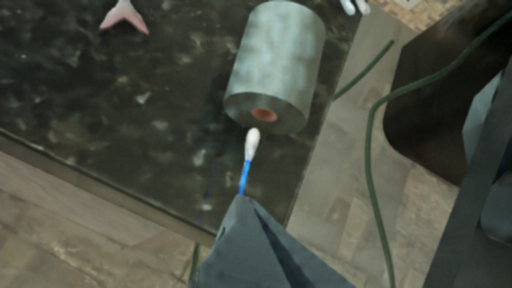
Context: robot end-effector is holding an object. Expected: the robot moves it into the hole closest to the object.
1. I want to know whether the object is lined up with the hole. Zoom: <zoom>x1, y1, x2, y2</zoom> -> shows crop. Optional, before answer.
<zoom>200, 100, 300, 200</zoom>
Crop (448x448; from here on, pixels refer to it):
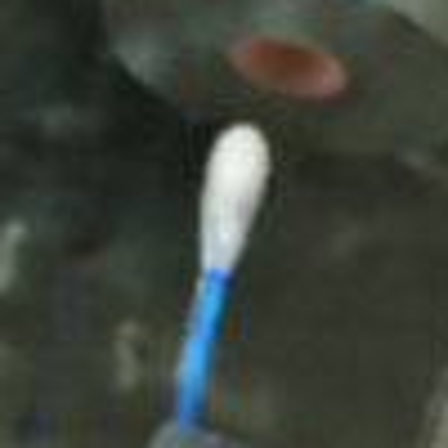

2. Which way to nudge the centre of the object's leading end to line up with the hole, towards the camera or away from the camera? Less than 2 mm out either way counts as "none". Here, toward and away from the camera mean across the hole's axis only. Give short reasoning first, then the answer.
Leading end at (246,131), hole at (287,67)
Gap along the axis ≈ 5.9 mm
Pushed straight in, it lands at (260,79)
Its miss has a component of 19.0 px away from the camera
Scale that way ≈ 4.35 px/mm
Offset = 19.0 / 4.35 = 4.4 mm
Answer: Towards

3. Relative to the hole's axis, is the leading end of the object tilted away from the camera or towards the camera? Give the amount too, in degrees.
9 degrees away

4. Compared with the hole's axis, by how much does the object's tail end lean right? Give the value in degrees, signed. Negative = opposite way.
+2
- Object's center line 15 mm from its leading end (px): (217,260)
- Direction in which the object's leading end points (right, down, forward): [0.18, -0.84, 0.50]
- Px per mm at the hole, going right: 10.1
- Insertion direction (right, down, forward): [0.24, -0.90, 0.37]
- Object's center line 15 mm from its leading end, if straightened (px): (209,268)
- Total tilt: 9 degrees
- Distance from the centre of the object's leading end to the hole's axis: 5.0 mm
